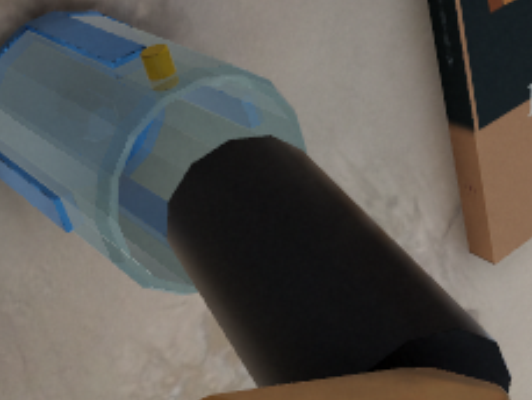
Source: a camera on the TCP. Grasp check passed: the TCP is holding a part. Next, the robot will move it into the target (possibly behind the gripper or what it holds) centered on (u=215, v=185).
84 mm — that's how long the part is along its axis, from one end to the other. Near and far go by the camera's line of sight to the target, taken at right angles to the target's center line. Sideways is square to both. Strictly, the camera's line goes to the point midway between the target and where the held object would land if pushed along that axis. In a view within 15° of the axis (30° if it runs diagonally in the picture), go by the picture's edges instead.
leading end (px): (244, 209)
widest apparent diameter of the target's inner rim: 211 px
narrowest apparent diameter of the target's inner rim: 169 px
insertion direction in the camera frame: [-0.64, -0.22, 0.73]
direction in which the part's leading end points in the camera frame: [-0.48, -0.37, 0.80]
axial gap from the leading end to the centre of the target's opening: 17.3 mm
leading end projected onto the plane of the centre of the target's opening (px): (201, 184)
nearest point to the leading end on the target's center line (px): (258, 210)
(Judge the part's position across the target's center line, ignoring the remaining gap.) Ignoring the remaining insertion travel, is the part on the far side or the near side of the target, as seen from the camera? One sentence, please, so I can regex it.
It is on the near side.
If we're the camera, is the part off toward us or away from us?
toward us
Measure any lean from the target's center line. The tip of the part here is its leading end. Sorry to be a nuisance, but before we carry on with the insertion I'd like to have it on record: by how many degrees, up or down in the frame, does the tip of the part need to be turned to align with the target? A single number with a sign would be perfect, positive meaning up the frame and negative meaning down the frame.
-12°
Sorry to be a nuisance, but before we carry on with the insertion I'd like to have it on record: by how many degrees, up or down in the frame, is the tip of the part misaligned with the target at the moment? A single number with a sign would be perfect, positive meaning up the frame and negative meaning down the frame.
+12°
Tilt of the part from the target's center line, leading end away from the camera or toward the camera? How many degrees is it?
away, 4 degrees
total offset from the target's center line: 3.6 mm
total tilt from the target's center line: 13 degrees
